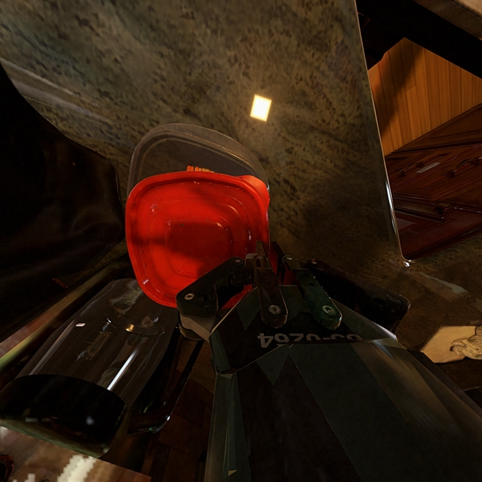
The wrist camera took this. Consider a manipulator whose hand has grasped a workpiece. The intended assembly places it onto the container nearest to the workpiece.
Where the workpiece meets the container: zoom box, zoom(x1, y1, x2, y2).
zoom(50, 30, 340, 320)
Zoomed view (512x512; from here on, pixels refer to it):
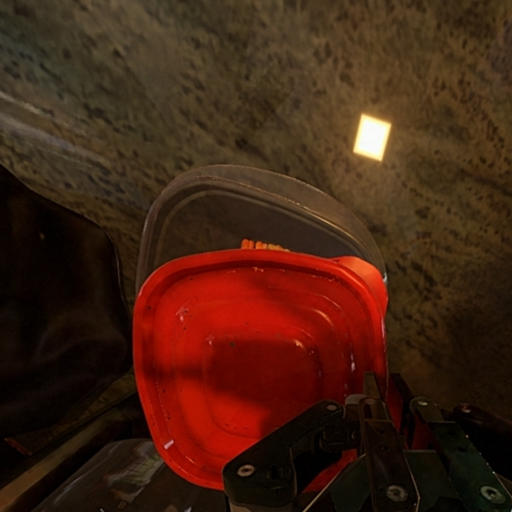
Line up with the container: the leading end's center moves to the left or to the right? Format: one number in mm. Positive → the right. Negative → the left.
-8.8
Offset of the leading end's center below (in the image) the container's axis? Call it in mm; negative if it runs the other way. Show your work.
Leading end at (269, 378), container at (257, 326)
Gap along the axis ≈ 15.5 mm
Pushed straight on, it lands at (274, 368)
Its miss has a component of 42.1 px toward the bottom of the picture
Scale that way ≈ 1.41 px/mm
Offset = 42.1 / 1.41 = 29.9 mm
Answer: 29.9
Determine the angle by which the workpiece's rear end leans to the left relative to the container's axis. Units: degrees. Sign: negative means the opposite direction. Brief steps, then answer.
Leading end at (269, 378)
10 mm back along its center line: (265, 382)
If it were straight, that would be at (266, 385)
The difference has a component of 0.2 px to the left
At about 1.63 px/mm, that's 0.2 / 1.63 = 0.1 mm
Its rear end leans asin(0.1 / 10) = 1° that way, so its leading end points to the right
Answer: 1
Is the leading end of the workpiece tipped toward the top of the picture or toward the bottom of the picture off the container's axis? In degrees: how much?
10° down
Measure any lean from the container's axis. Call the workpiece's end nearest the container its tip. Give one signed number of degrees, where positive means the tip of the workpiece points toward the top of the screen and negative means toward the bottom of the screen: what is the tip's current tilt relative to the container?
-10
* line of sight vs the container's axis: 21°
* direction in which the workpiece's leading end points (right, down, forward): [0.00, -0.24, 0.97]
